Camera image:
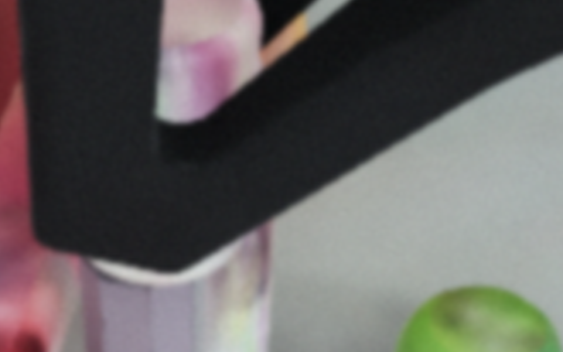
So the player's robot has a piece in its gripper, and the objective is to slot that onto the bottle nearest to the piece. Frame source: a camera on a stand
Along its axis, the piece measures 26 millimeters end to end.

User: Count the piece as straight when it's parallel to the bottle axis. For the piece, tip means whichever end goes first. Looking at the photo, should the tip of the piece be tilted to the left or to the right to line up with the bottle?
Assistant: To the right.
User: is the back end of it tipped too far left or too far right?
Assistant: right
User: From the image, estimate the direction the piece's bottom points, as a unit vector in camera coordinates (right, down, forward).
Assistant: [0.07, 0.72, 0.69]
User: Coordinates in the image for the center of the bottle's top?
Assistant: (141, 244)
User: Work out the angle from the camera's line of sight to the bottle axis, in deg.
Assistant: 47°
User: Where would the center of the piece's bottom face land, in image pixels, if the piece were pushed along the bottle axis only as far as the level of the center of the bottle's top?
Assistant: (157, 249)
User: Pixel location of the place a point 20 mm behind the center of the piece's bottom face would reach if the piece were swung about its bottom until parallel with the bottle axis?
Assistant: (154, 62)
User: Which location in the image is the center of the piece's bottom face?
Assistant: (157, 230)
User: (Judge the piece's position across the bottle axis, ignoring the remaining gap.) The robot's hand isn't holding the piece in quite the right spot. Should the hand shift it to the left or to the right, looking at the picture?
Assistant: It should shift it to the left.
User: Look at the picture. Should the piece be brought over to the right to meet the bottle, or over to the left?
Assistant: left
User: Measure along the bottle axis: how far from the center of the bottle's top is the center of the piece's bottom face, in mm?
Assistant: 2.6 mm
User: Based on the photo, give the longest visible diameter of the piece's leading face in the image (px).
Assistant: 171 px
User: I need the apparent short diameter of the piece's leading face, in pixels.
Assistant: 114 px
